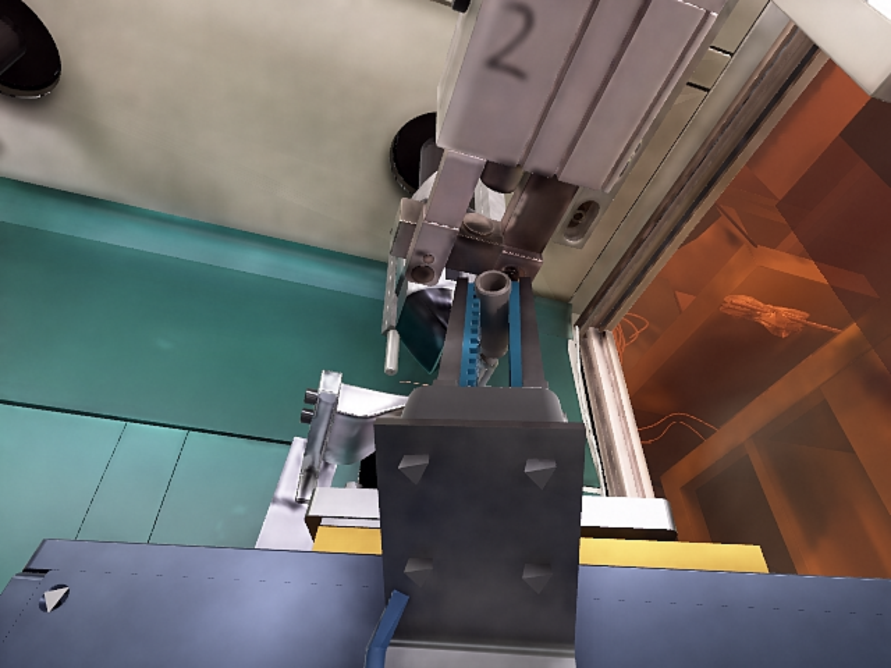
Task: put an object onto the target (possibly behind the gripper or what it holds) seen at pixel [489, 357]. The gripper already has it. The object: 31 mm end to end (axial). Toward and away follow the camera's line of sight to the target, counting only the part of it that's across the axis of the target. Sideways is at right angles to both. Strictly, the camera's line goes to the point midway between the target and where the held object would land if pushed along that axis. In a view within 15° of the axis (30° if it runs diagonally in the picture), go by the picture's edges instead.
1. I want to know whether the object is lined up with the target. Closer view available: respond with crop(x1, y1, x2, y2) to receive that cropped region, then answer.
crop(420, 250, 560, 390)
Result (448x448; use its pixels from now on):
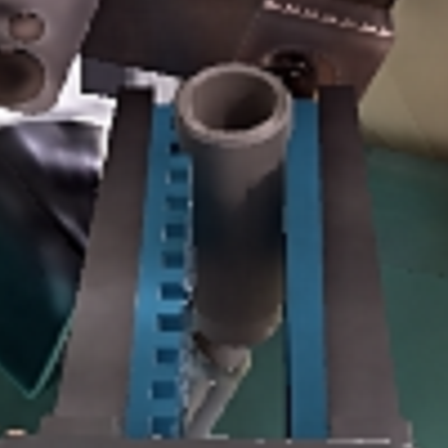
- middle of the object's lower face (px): [237, 314]
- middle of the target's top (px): [221, 345]
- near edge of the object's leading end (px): [221, 346]
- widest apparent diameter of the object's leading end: 89 px
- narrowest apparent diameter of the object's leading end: 67 px
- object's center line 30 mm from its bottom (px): [232, 105]
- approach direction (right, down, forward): [-0.29, 0.63, 0.72]
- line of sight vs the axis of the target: 44°
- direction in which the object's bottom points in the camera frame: [0.08, 0.67, 0.74]
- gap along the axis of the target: 4.6 mm
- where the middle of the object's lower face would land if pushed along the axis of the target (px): [222, 340]

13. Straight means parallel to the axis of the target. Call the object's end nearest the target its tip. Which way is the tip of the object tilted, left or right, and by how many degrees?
Right, 20 degrees
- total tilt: 21°
